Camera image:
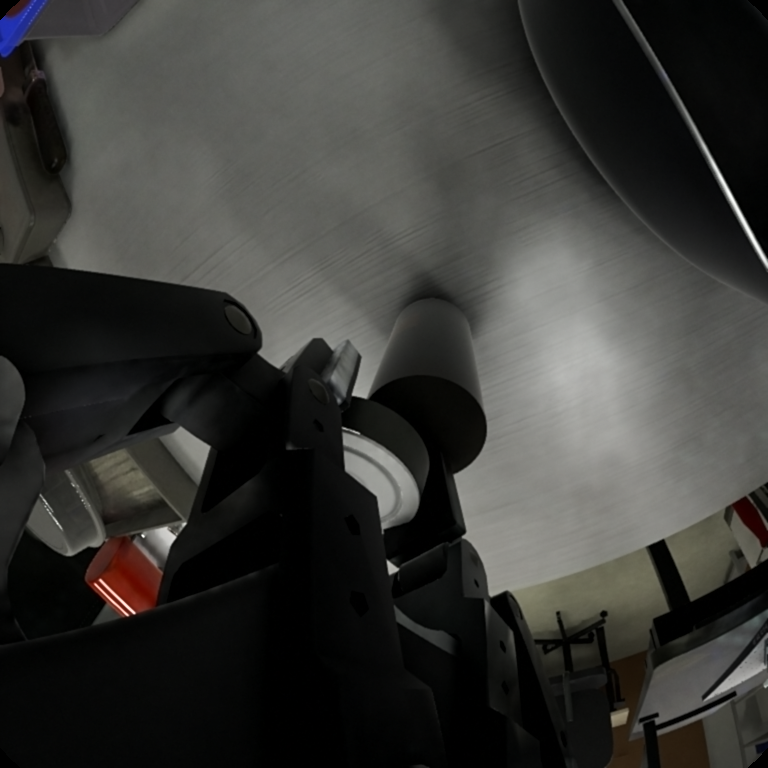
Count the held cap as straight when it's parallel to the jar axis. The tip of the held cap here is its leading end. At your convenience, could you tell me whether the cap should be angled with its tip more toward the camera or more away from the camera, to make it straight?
Away
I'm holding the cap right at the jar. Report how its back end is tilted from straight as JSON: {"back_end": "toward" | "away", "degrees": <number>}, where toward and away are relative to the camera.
{"back_end": "away", "degrees": 8}
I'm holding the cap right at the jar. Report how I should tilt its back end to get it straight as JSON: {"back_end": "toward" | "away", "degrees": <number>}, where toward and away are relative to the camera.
{"back_end": "toward", "degrees": 8}
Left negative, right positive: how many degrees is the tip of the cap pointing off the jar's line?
6°
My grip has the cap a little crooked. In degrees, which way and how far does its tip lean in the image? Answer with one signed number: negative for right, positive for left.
-6°
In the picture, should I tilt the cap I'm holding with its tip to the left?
Yes
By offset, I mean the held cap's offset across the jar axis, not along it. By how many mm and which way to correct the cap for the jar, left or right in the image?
17.3 mm right
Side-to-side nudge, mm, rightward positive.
17.3 mm
